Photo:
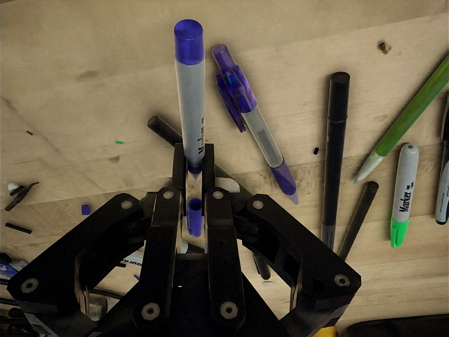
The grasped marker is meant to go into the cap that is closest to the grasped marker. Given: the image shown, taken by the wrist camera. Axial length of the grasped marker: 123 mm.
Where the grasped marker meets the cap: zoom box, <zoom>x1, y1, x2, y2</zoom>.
<zoom>150, 140, 250, 240</zoom>
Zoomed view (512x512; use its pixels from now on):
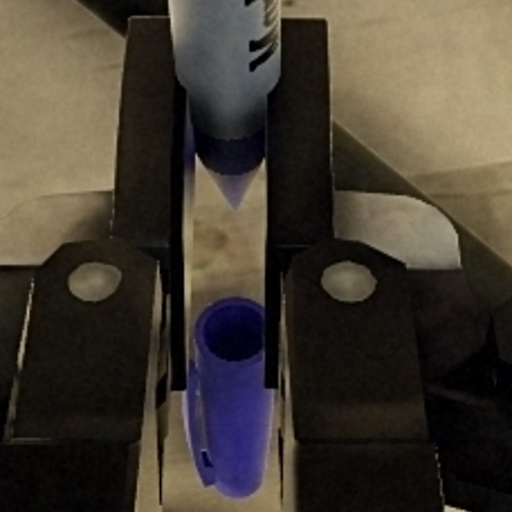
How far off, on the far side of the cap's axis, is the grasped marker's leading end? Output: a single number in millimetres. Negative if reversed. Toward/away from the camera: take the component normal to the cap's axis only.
-1.8
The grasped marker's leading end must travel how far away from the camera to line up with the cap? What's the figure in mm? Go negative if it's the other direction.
1.8
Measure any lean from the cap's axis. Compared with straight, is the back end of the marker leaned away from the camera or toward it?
Toward the camera
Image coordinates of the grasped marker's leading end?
[235, 208]
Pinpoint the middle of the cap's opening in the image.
[235, 332]
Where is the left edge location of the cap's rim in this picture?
[202, 333]
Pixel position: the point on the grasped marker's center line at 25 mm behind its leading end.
[231, 122]
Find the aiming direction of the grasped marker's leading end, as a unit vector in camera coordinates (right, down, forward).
[-0.06, 0.42, 0.90]
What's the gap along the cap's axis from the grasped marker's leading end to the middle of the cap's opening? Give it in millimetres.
35.4 mm
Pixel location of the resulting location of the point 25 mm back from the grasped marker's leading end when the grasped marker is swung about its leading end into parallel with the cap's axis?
[232, 89]
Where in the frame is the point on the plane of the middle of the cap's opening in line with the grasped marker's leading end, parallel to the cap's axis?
[237, 343]
